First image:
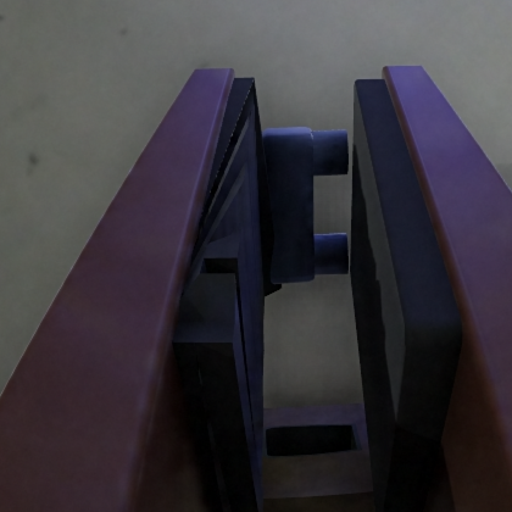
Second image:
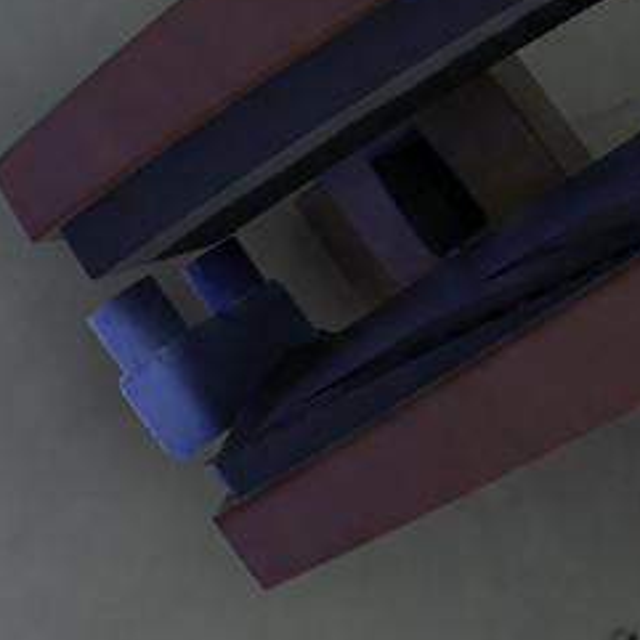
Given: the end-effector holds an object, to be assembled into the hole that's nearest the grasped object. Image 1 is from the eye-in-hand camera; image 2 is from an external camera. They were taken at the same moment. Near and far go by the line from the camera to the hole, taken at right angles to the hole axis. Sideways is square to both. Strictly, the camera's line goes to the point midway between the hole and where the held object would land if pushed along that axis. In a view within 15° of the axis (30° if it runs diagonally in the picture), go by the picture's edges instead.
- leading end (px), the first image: [306, 277]
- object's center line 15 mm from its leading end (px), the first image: [303, 158]
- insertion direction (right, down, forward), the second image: [0.30, -0.32, 0.90]

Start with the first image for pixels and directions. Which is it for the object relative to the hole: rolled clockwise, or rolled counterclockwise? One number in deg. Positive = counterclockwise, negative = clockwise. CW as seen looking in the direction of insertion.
-1.7
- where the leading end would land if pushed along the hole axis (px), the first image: [307, 403]
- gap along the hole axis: 18 mm
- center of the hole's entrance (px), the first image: [310, 439]
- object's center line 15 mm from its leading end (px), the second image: [172, 362]

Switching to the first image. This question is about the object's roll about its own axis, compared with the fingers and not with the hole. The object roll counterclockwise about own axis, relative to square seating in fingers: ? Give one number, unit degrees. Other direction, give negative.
+2.8

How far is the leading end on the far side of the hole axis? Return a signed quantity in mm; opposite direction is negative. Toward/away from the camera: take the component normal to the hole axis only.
+8

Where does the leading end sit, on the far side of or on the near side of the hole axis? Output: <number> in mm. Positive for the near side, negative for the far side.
-8
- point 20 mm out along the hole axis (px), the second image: [339, 247]
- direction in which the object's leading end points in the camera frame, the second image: [0.20, -0.28, 0.94]
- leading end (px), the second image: [263, 299]

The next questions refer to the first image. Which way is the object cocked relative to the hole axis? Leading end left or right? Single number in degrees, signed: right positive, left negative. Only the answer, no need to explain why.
+1.0

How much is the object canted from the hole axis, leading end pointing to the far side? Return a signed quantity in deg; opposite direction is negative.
+6.5

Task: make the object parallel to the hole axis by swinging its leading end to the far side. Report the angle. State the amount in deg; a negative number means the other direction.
-6.5
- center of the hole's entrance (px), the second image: [427, 193]
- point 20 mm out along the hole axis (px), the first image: [308, 289]
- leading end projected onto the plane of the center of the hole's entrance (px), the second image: [354, 242]
